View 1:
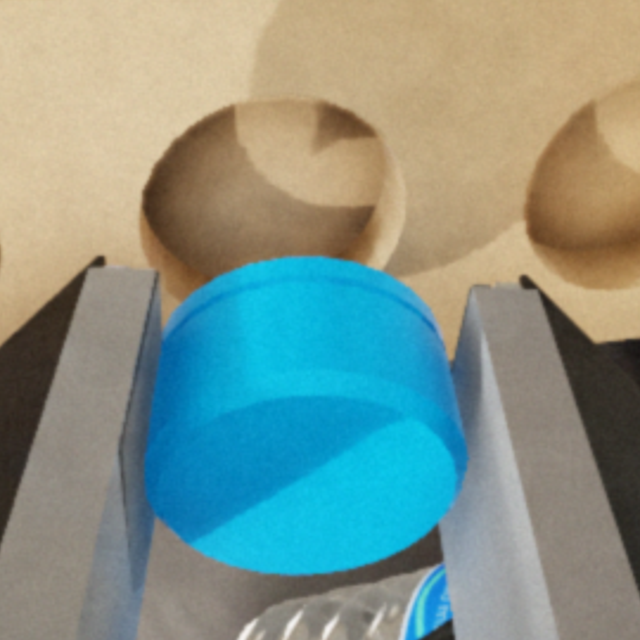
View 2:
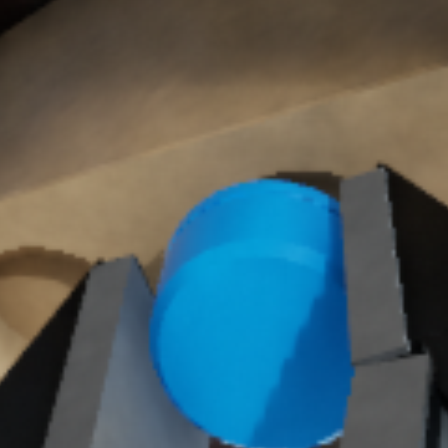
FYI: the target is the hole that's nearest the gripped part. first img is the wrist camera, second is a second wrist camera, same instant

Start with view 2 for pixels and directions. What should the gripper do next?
Swing the gripped part's back end 2° to the left and 10° away from the viewer, pivoting on its leading end. Move the gripped part 5.1 mm to the right and 7.4 mm away from the viewer. Then push it straight in.
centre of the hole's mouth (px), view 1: (275, 219)
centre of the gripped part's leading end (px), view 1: (300, 361)
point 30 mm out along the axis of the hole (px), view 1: (328, 406)
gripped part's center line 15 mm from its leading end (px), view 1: (307, 488)
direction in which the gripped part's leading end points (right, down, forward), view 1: [-0.05, -0.58, 0.82]
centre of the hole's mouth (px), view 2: (315, 257)
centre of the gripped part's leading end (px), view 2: (273, 280)
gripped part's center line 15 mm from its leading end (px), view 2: (266, 352)
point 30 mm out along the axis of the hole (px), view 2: (291, 428)
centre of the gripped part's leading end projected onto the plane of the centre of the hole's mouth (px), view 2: (286, 210)
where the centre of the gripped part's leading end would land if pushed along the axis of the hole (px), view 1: (280, 284)
